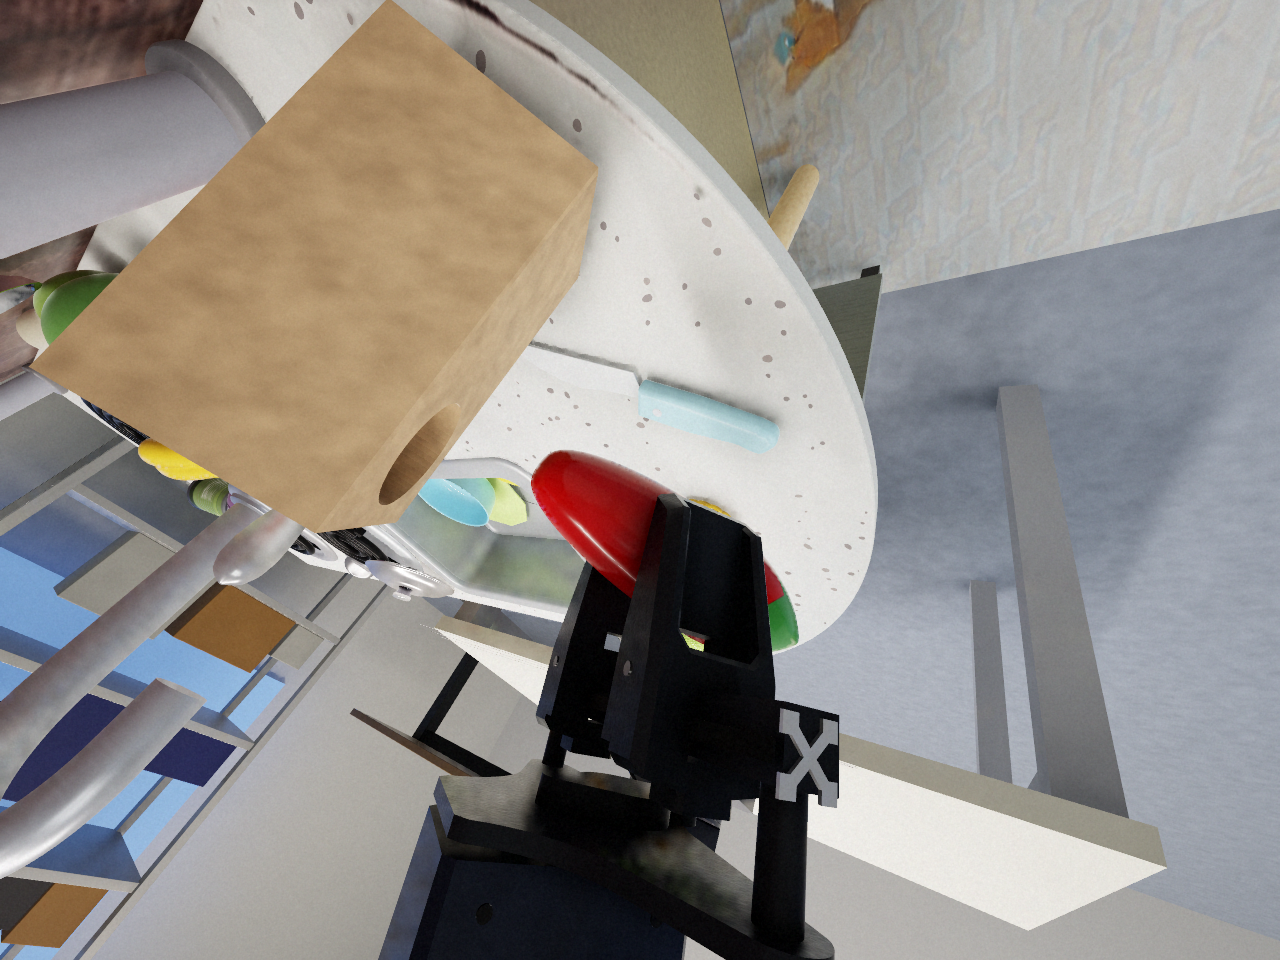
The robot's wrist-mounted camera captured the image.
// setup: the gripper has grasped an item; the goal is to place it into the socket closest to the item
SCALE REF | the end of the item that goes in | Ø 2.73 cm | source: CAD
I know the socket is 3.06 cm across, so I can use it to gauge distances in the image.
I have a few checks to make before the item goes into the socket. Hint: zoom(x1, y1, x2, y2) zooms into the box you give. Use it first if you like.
zoom(340, 180, 970, 810)
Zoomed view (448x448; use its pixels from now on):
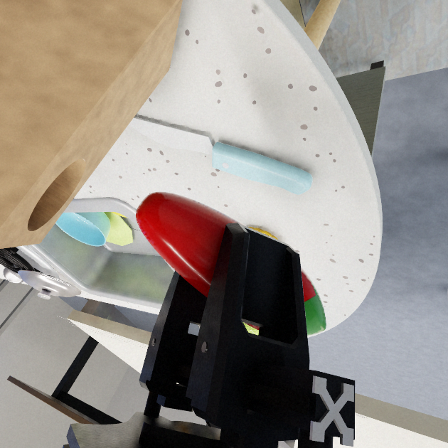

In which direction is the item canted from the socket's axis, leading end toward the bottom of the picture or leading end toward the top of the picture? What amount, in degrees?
up, 1°

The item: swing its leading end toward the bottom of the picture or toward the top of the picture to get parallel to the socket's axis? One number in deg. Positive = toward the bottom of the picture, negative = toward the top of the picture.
+1

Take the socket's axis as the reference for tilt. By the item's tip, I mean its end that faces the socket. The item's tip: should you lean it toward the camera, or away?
away

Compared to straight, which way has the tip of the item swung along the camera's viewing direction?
Toward the camera

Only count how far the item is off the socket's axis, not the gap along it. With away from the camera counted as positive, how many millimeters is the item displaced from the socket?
-12.2 mm

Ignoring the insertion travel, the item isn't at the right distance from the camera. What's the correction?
Move it farther from the camera.

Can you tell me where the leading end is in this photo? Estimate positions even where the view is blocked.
x=141, y=202

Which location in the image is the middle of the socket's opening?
x=58, y=194

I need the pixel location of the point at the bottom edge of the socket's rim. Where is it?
x=31, y=231

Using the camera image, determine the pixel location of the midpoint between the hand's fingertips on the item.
x=235, y=245

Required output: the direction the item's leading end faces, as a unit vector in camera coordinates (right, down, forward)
[-0.78, -0.57, -0.27]

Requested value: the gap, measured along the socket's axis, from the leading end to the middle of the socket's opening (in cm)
2.52 cm

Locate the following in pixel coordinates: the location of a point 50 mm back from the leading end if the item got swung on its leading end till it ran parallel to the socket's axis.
x=260, y=281

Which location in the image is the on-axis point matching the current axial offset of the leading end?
x=120, y=234

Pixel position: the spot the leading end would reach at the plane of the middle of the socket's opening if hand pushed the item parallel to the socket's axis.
x=74, y=157
